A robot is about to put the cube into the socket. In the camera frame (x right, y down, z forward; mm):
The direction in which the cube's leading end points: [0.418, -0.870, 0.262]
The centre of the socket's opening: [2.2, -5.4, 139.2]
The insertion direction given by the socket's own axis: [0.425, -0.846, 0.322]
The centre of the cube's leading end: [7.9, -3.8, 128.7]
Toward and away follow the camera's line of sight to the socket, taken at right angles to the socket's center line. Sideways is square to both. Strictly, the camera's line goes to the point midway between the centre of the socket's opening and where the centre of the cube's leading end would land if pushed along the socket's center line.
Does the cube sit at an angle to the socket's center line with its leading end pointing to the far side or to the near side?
near side
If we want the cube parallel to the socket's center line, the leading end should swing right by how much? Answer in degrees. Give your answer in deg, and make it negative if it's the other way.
1
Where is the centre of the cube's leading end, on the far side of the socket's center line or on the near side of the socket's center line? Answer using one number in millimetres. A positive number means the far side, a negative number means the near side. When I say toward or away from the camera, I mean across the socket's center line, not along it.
-10.2
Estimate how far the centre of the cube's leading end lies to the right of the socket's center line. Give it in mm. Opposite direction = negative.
6.0
